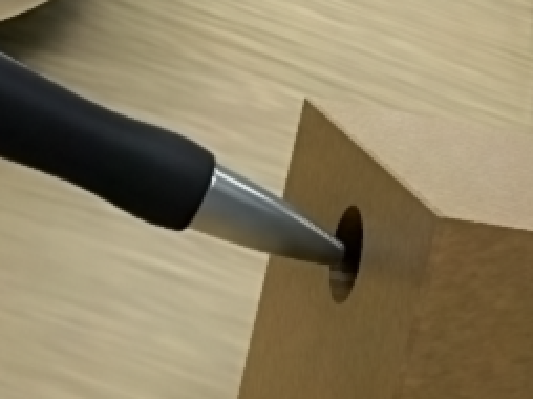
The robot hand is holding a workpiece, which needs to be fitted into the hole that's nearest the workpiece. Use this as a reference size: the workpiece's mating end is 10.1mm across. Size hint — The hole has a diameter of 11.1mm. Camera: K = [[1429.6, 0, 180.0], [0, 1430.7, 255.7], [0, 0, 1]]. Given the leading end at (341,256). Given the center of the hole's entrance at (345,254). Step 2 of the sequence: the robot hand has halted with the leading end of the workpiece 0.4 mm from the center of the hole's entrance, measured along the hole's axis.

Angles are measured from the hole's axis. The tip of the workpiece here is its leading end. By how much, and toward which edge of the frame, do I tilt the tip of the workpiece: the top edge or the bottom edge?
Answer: 14° toward the top edge
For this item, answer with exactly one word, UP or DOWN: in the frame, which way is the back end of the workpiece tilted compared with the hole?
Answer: UP
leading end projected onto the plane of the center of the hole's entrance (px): (344,256)
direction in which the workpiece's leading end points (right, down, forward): [0.90, 0.39, 0.19]
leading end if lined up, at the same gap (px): (341,254)
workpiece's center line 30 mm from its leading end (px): (92,147)
